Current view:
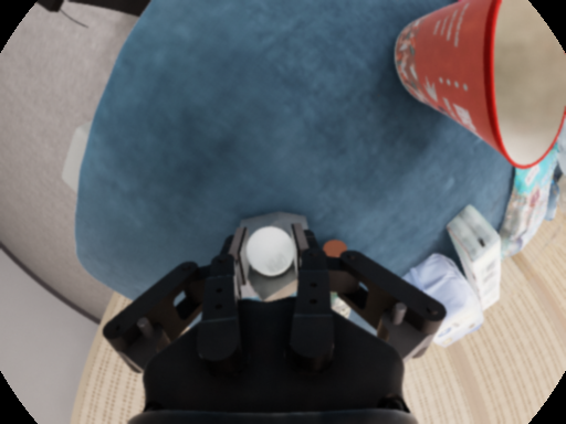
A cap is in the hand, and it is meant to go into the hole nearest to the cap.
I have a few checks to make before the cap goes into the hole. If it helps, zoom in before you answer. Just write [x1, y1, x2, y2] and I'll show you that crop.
[230, 190, 350, 310]
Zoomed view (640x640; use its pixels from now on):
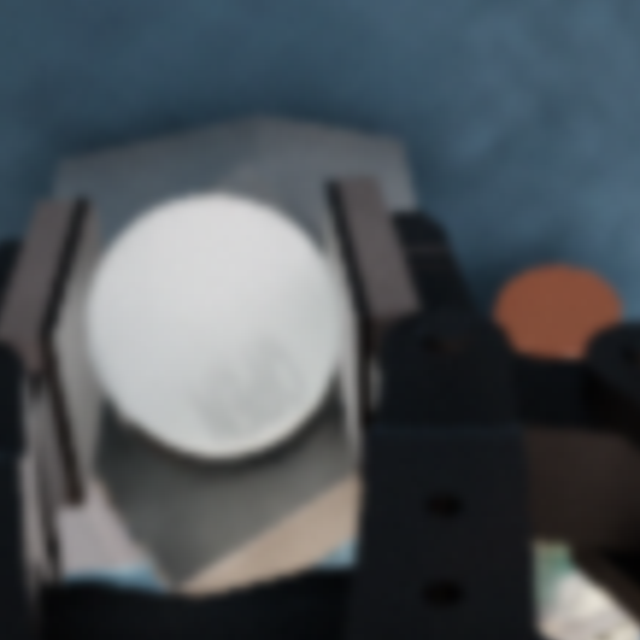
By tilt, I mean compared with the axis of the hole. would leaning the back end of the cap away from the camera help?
yes
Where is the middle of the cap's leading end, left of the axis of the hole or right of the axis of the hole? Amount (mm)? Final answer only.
Right, 0.2 mm
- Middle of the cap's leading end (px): (220, 338)
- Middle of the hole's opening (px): (226, 368)
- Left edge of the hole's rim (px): (113, 398)
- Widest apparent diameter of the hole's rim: 234 px
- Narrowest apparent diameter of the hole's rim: 199 px
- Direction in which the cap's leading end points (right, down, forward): [0.01, 0.32, 0.95]
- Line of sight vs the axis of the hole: 31 degrees
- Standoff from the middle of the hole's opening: 7.4 mm
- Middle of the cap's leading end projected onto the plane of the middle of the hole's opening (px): (228, 366)
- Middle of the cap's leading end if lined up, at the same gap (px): (218, 340)
